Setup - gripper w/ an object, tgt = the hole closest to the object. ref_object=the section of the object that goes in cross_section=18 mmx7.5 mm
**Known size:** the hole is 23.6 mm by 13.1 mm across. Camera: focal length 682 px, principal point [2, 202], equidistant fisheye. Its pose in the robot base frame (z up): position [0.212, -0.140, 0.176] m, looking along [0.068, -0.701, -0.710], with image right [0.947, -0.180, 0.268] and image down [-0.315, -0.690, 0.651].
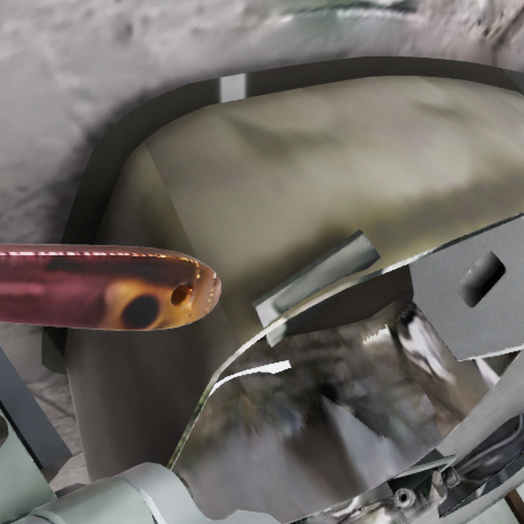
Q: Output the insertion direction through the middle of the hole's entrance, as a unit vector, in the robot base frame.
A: [0.83, -0.56, 0.00]

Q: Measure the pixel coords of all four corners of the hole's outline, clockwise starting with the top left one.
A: [488, 247], [507, 269], [471, 310], [453, 287]

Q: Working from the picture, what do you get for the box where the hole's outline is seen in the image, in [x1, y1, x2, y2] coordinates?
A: [453, 247, 507, 310]

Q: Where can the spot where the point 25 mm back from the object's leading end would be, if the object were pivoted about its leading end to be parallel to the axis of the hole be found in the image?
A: [131, 286]

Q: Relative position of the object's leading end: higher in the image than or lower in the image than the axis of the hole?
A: Lower

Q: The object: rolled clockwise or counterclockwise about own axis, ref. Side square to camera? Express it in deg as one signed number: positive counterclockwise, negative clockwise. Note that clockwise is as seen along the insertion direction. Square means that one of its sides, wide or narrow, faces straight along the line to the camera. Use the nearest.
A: -23

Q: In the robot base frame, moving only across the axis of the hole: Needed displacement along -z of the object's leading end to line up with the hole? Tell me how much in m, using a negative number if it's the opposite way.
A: 0.0069

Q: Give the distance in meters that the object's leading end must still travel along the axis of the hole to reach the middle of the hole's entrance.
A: 0.1634 m

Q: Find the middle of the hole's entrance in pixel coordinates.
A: [480, 279]

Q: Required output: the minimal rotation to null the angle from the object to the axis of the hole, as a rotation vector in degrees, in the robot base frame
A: [-1, -1, -1]

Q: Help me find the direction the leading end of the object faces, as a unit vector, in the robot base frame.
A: [0.84, -0.55, -0.02]

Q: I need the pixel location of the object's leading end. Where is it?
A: [212, 291]

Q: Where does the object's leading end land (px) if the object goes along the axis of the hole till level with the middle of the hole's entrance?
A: [479, 303]

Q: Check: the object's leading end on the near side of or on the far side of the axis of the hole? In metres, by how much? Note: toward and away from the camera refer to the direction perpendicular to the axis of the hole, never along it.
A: 0.0004 m to the near side

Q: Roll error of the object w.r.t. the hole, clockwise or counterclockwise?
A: Counterclockwise
